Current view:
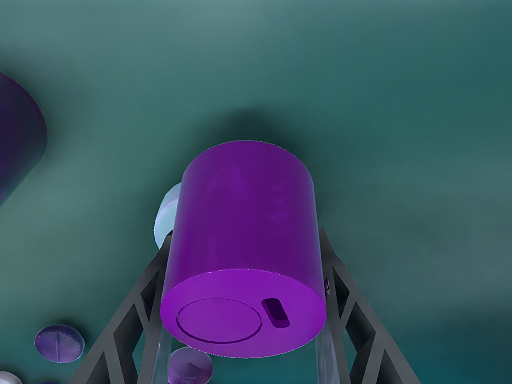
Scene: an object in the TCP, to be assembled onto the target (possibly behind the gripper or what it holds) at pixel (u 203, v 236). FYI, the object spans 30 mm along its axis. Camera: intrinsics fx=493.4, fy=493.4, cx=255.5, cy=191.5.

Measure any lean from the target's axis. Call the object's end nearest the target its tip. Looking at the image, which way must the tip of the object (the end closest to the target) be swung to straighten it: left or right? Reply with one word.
right
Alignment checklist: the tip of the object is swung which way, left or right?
left
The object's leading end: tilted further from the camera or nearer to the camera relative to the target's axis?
nearer
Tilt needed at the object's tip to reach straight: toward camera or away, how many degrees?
Away, 14°
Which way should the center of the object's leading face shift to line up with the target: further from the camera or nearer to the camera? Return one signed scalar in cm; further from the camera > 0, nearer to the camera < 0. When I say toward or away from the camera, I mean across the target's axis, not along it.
1.58
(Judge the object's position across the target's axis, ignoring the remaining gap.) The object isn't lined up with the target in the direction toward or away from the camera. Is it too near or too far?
Too near
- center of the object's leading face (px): [247, 191]
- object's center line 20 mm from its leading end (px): [244, 269]
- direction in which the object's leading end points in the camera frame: [0.01, -0.70, 0.71]
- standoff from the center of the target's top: 0.42 cm
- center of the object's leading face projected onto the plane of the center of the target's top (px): [247, 181]
